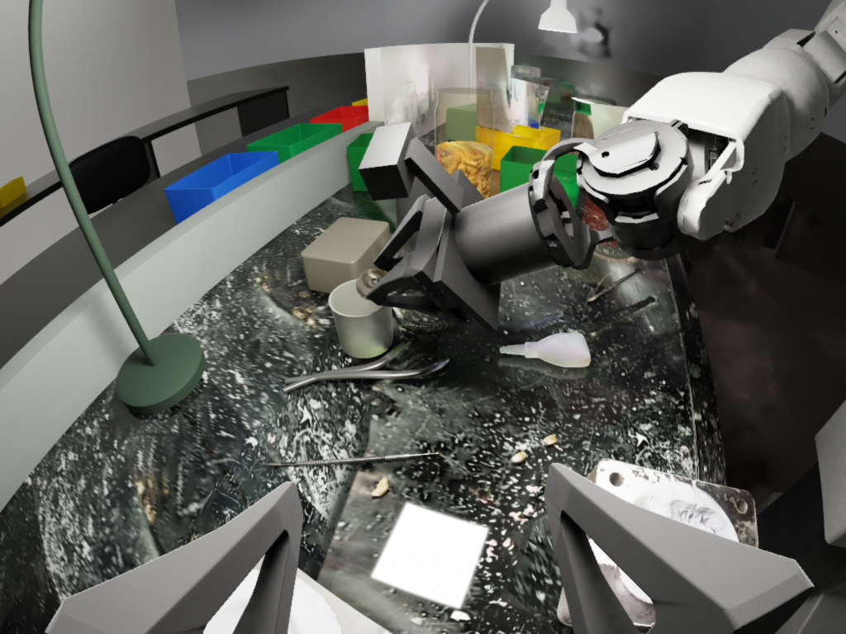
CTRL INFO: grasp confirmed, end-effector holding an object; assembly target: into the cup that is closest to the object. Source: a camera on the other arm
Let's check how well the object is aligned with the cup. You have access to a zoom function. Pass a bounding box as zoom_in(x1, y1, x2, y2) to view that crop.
zoom_in(260, 210, 430, 380)
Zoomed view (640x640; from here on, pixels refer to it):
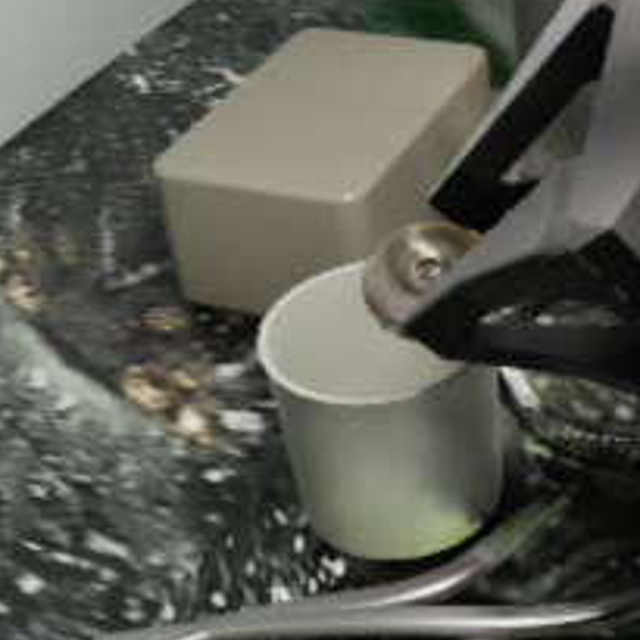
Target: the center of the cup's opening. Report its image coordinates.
(377, 327)
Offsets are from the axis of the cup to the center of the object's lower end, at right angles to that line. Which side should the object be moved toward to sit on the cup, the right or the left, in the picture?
left
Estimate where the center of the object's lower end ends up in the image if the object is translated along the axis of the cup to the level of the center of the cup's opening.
(441, 372)
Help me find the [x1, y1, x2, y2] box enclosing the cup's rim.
[265, 263, 489, 398]
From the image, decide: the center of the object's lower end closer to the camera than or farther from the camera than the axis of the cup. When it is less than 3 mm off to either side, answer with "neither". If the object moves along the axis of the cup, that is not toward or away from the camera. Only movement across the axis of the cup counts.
closer
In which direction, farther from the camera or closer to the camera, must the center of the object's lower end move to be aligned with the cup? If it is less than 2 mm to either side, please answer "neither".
farther
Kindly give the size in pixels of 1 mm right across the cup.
4.1
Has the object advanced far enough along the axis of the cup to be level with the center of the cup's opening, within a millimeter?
no
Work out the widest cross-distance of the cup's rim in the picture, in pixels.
226 px
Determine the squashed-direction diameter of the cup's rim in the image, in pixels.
133 px
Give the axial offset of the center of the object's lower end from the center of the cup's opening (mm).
24.8 mm
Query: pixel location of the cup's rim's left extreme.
(265, 342)
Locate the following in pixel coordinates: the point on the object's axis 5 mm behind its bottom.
(428, 273)
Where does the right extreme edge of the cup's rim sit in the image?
(490, 312)
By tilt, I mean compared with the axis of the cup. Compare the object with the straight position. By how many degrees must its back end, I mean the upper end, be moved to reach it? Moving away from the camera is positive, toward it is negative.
+19.8°
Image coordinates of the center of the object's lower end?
(431, 286)
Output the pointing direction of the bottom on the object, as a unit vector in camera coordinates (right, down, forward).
[0.03, 0.50, 0.86]
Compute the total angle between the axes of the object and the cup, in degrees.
20.3 degrees
